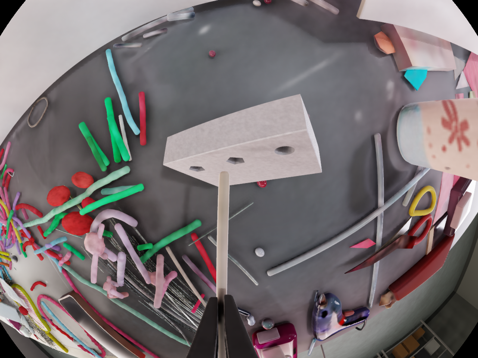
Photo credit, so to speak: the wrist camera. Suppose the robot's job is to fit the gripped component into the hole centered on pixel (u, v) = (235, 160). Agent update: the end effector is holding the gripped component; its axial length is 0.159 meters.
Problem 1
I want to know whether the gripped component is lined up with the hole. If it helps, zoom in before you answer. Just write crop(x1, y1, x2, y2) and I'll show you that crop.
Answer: crop(150, 110, 290, 250)
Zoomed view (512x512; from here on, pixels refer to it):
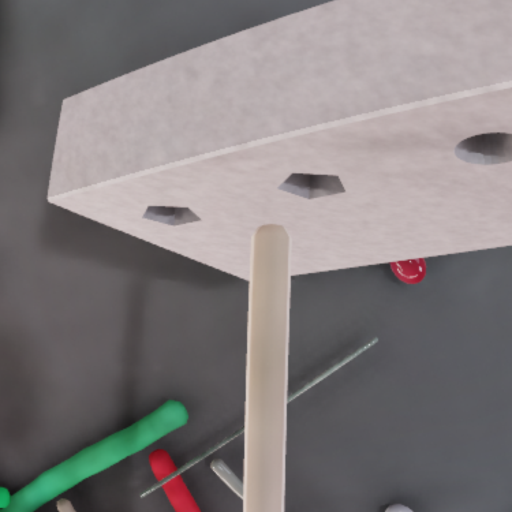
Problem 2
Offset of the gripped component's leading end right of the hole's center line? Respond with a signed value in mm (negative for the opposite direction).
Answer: -5
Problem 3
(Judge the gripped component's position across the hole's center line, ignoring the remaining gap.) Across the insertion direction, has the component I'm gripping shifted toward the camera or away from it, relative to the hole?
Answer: It has shifted toward the camera.
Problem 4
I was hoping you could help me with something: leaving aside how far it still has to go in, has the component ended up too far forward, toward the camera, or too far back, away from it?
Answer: forward
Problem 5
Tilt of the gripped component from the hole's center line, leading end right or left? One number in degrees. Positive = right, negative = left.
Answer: 1
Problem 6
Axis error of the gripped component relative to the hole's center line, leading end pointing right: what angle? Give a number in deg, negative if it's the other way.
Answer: 1
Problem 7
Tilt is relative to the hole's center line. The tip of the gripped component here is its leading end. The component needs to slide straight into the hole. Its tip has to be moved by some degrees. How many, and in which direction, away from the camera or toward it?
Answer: 9 degrees, away from the camera.
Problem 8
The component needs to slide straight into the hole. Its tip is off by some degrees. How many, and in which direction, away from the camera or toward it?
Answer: 9 degrees, toward the camera.
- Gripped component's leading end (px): (271, 223)
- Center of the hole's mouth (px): (310, 184)
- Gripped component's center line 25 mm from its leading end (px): (264, 444)
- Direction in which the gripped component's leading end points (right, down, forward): [0.03, -0.99, 0.13]
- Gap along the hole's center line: 9 mm
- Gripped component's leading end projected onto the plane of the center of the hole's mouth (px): (273, 154)
